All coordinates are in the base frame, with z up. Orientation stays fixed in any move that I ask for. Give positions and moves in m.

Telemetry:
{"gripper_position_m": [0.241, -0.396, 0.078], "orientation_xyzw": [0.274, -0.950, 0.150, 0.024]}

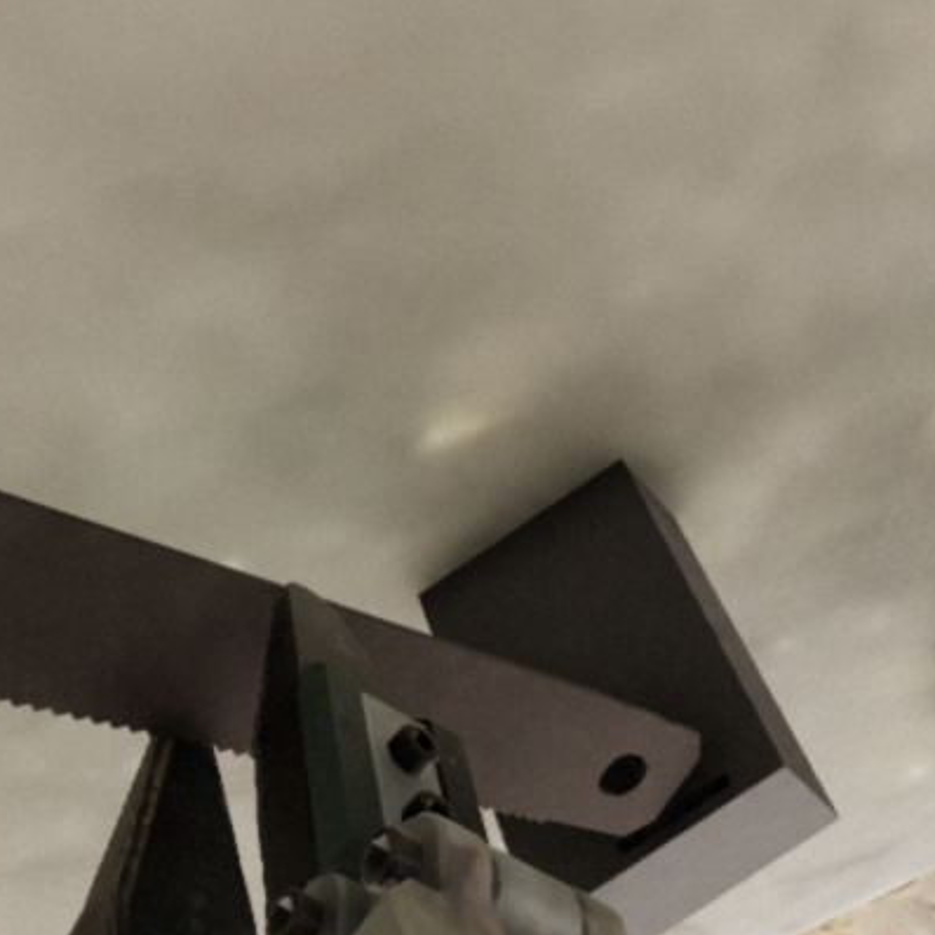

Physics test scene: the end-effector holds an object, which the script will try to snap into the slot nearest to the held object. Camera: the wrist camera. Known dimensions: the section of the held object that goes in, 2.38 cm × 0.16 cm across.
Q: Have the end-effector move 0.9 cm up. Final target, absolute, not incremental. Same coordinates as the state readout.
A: [0.241, -0.396, 0.087]
